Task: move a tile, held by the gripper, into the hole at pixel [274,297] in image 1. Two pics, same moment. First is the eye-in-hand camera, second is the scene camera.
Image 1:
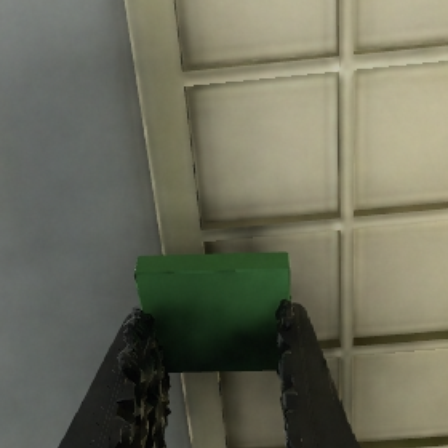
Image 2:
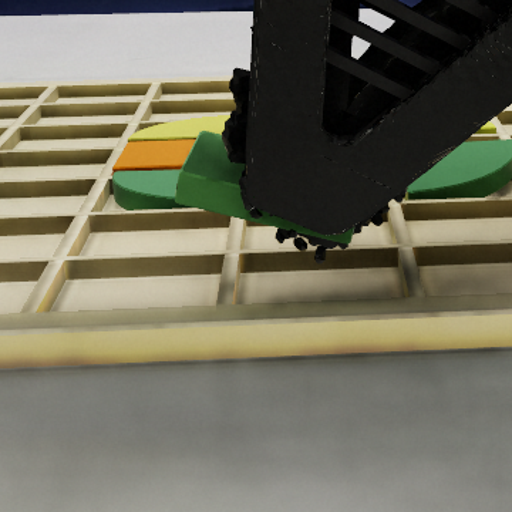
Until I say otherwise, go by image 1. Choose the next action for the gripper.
Swing the tile's tail end 16° toward the camera, pivoting on its leading end. Turn it 2° counterclockwise, as seen from its tail end. Move the tile 0.0110 m right and 0.0065 m away from the camera. Then guide it straight in.
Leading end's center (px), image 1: (218, 307)
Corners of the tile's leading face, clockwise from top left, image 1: (136, 254), (289, 250), (288, 352), (156, 355)
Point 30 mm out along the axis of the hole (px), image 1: (282, 380)
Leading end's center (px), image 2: (268, 199)
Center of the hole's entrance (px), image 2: (319, 274)
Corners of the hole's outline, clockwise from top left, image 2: (238, 253), (399, 247), (410, 297), (229, 305)
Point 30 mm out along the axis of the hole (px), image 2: (311, 90)
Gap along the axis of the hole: 0.0155 m
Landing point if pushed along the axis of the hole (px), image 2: (274, 296)
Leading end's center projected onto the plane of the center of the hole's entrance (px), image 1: (220, 269)
